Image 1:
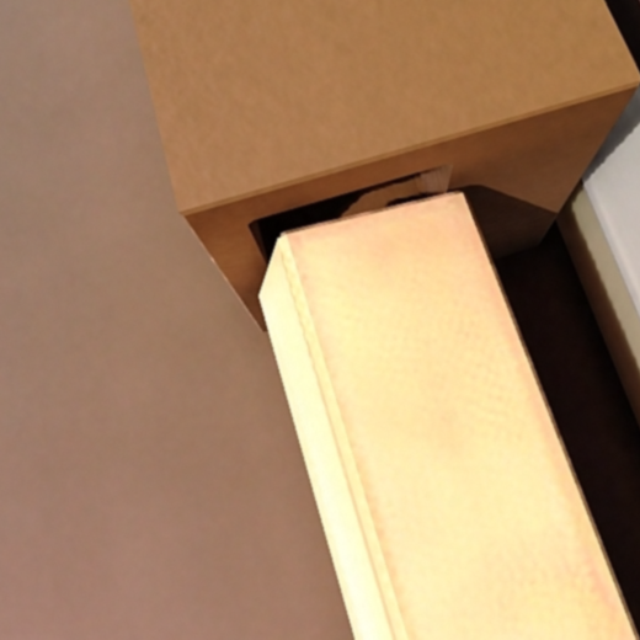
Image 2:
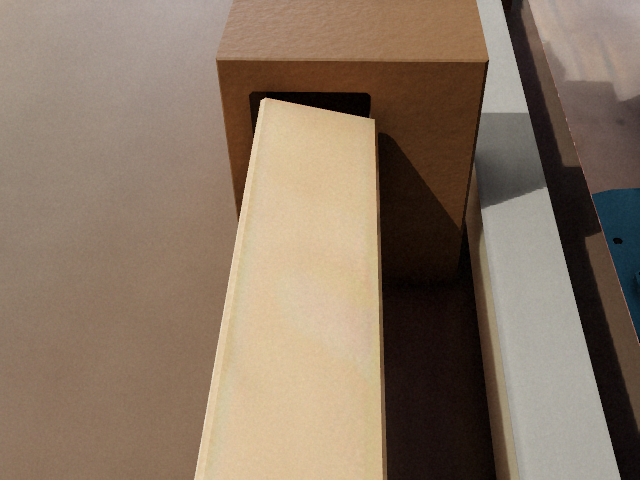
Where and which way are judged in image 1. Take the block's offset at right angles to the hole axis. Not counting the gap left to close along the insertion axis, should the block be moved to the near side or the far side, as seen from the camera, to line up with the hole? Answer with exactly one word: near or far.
near
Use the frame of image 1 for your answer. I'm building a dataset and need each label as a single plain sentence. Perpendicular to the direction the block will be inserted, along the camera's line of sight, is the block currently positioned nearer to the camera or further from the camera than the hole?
It is positioned further from the camera.
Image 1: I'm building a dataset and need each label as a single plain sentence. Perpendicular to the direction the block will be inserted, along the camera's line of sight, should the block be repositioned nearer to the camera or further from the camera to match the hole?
It should be repositioned nearer to the camera.
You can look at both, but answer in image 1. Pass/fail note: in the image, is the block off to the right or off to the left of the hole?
Off to the left
